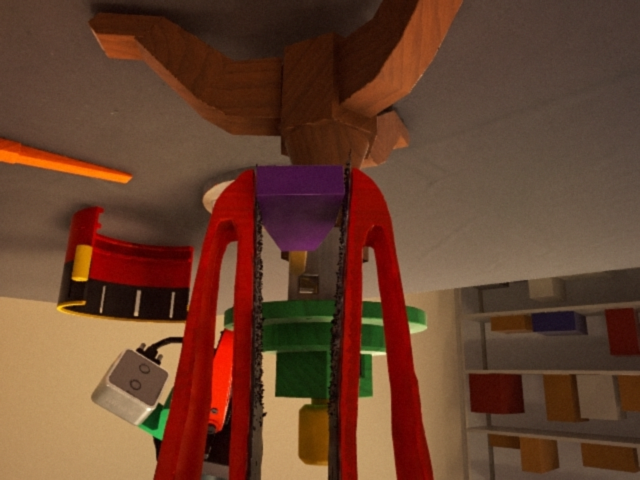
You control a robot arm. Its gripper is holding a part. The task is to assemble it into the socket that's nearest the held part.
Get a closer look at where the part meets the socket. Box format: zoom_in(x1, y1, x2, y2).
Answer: zoom_in(240, 220, 340, 320)
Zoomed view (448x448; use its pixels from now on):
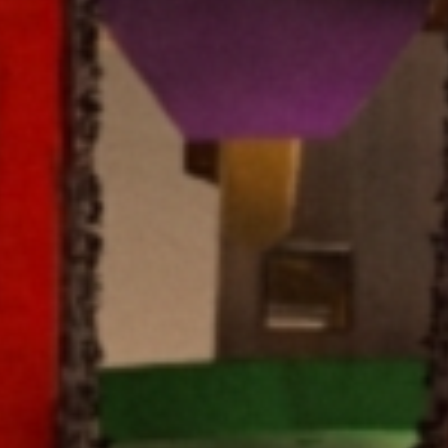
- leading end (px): (254, 218)
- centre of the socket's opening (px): (306, 287)
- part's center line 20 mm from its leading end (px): (257, 150)
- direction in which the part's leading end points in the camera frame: [-0.05, 0.28, 0.96]

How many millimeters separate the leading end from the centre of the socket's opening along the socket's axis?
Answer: Can't tell exactly from nearly end-on: roughly 0 to 7 mm. A look from the side would help.
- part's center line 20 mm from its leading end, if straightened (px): (263, 152)
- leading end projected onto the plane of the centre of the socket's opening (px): (254, 220)

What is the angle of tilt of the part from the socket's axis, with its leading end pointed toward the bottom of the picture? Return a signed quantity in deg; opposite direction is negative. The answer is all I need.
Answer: 0

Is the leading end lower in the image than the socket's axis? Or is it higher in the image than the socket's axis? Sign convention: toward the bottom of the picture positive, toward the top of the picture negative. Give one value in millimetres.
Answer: -4.9

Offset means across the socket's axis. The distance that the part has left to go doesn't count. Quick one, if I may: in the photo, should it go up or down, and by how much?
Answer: Down, 4.9 mm

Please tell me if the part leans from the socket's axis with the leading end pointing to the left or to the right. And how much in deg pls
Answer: right, 1°

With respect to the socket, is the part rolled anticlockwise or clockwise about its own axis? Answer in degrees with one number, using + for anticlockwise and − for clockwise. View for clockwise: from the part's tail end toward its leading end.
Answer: 3
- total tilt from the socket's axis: 1°
